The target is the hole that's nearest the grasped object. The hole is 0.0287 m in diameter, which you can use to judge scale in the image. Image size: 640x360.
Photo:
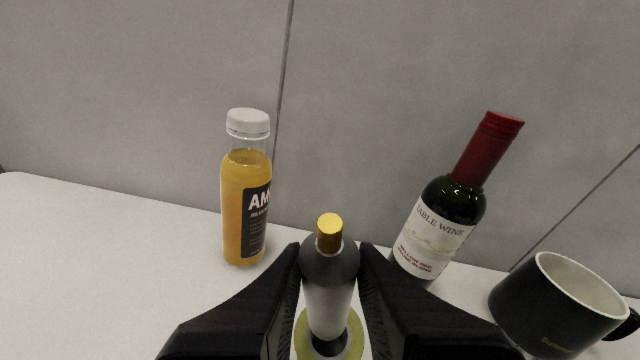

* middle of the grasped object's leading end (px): [327, 318]
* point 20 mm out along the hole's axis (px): [329, 327]
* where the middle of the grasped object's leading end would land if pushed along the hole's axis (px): [326, 324]
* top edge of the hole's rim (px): [328, 313]
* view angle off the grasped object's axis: 14 degrees

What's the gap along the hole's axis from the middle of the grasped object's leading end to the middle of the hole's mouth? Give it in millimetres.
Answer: Hard to tell from nearly end-on: probably 11 to 34 mm. A look from the side would help.
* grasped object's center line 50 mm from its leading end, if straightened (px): [329, 294]

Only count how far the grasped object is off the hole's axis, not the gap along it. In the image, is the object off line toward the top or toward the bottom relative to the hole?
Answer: Toward the top
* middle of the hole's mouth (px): [329, 334]
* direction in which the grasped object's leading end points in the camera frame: [0.01, 0.71, 0.70]
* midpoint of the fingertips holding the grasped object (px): [327, 258]
